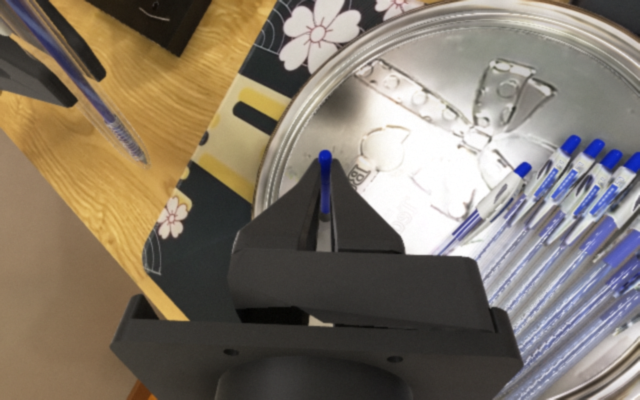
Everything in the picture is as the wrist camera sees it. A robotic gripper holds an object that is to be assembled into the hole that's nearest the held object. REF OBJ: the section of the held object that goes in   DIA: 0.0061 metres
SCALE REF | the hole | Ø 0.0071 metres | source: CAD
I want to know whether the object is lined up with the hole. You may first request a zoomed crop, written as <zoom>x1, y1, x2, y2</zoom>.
<zoom>260, 150, 360, 250</zoom>
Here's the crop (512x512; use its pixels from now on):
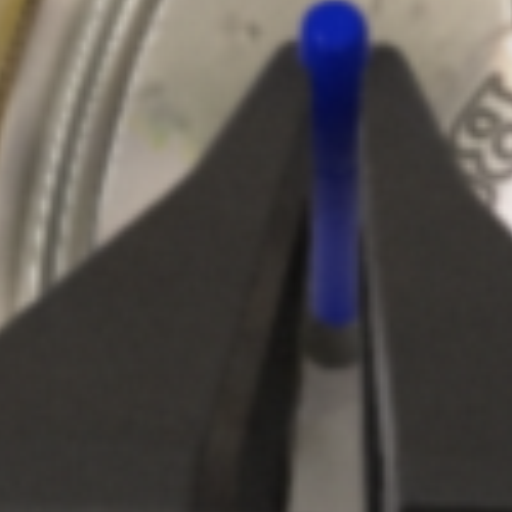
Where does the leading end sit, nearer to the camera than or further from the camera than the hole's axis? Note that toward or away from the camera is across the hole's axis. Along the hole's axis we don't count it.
Further
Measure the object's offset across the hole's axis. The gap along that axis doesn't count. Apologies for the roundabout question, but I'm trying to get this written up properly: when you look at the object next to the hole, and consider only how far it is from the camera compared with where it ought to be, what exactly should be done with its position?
Move it closer to the camera
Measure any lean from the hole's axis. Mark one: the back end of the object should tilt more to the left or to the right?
right
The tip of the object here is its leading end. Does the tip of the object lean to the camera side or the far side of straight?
It leans to the far side, by 10°.
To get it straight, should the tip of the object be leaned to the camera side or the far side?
Lean it 10° to the camera side.
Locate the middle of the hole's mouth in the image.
(333, 343)
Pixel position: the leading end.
(338, 302)
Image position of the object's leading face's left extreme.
(311, 297)
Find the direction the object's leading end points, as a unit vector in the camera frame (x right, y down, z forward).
[0.02, 0.45, 0.89]
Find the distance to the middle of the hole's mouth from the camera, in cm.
22.4 cm
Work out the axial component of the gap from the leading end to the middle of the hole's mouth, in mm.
5.4 mm
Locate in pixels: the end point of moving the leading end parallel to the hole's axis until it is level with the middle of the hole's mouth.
(332, 329)
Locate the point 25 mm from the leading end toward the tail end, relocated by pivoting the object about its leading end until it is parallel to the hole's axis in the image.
(371, 163)
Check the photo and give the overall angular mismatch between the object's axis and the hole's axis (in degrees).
12 degrees
